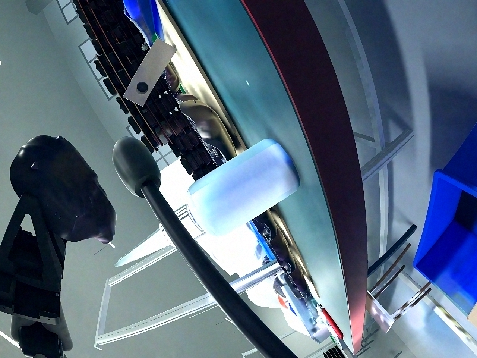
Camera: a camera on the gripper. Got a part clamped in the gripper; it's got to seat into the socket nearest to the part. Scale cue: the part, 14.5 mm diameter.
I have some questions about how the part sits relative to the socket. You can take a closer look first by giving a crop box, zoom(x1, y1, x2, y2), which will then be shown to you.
zoom(0, 50, 240, 290)
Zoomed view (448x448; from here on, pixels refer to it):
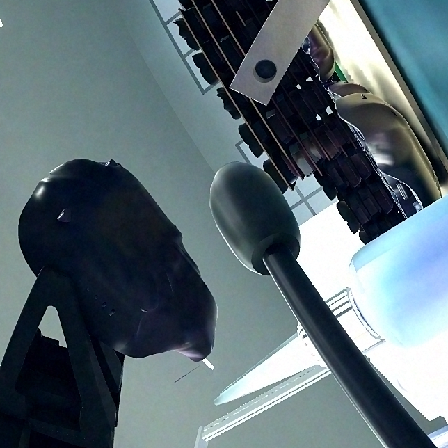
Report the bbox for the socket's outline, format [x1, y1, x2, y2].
[253, 59, 276, 82]
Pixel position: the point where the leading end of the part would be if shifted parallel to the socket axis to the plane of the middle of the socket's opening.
(267, 68)
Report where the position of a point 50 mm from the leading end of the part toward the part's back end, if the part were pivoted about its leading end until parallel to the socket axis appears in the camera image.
(203, 359)
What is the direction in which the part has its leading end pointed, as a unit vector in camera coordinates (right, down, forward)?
[-0.62, -0.58, 0.53]
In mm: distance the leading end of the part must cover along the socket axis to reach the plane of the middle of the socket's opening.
Can't tell exactly from nearly end-on: roughly 163 to 191 mm. A side view would settle it.
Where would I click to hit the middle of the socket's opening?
(264, 71)
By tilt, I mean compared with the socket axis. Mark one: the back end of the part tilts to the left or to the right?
right
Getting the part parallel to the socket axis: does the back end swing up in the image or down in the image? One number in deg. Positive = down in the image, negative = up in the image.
-10
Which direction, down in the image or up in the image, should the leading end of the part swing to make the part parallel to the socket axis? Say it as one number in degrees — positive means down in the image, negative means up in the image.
10
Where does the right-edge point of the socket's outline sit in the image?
(276, 69)
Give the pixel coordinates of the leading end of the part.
(233, 180)
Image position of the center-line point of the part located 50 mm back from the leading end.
(334, 359)
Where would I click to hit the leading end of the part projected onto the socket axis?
(225, 189)
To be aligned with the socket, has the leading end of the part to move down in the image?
yes
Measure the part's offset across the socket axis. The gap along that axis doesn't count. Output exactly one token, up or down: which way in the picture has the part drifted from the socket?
up
